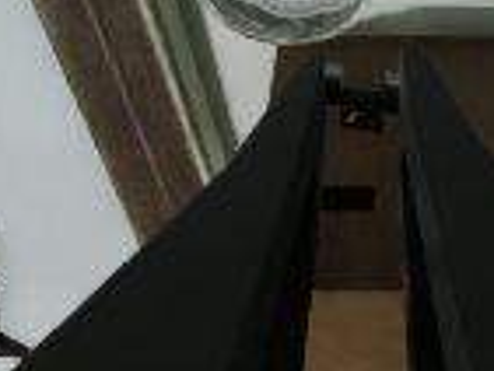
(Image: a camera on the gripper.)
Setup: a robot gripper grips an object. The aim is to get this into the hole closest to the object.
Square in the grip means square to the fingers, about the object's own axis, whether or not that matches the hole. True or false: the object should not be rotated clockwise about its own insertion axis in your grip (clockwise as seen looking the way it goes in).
True

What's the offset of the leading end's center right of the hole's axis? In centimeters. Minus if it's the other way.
0.48

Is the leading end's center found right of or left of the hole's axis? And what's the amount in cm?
0.48 cm right

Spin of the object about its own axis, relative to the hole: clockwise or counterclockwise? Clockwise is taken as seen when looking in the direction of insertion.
clockwise

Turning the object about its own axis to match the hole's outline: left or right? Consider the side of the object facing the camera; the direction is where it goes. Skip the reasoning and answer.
right

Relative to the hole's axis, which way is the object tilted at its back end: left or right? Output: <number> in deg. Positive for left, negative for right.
0

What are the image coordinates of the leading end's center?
(362, 127)

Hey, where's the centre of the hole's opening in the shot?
(333, 198)

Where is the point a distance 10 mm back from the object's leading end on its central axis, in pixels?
(362, 82)

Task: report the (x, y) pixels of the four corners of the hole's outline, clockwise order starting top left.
(292, 185), (375, 186), (376, 210), (290, 210)

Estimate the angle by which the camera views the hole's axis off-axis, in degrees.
36

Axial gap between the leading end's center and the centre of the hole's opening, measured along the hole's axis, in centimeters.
1.96 cm

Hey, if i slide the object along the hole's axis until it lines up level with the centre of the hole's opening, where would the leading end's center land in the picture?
(360, 206)

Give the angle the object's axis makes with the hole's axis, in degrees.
1
